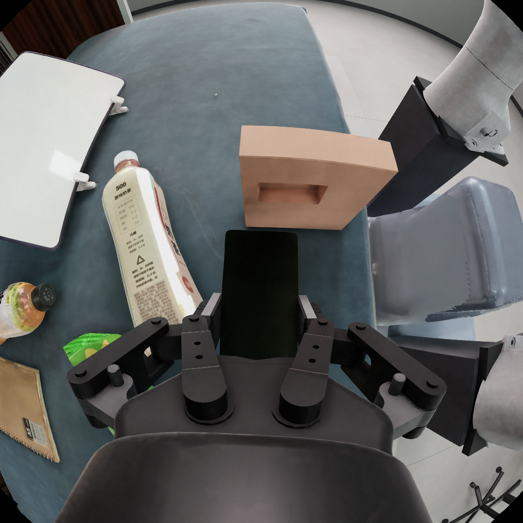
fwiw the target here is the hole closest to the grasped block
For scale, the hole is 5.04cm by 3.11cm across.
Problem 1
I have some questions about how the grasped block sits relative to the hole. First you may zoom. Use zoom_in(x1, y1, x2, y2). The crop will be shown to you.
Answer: zoom_in(160, 140, 440, 420)
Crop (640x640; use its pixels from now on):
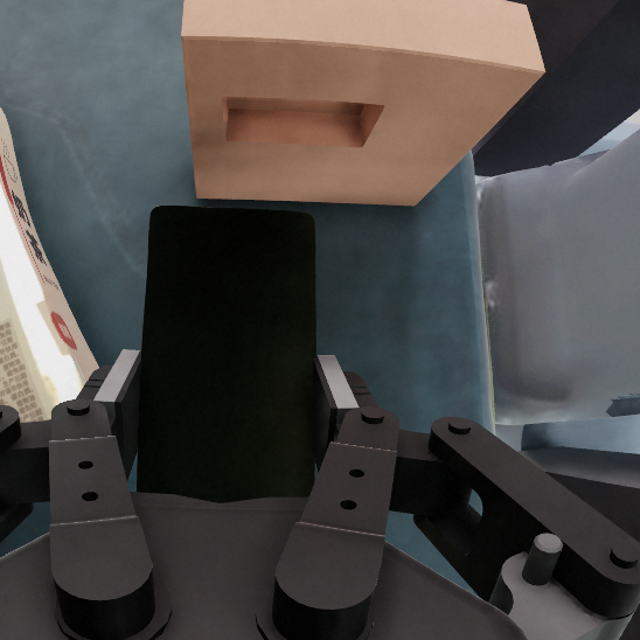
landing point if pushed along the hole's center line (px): (232, 130)
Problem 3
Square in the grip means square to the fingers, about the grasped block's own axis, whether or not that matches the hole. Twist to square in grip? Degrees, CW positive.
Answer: -5°
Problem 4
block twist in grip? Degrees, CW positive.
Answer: +5°
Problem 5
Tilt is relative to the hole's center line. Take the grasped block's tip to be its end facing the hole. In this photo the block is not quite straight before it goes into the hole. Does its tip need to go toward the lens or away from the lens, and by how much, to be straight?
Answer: Toward the lens, 2°
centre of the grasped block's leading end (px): (230, 223)
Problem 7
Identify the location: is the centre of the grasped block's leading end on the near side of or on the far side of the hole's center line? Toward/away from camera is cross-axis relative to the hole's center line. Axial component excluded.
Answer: far side
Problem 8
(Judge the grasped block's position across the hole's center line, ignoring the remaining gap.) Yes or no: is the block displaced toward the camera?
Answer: No
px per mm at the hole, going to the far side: 1.4
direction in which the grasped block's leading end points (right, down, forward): [0.03, -0.97, 0.25]
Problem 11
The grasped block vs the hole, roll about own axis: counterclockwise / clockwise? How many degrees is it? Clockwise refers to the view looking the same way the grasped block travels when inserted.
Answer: clockwise, 3°
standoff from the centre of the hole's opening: 32.8 mm
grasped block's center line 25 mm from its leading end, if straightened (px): (229, 301)
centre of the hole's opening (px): (298, 123)
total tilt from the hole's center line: 3°
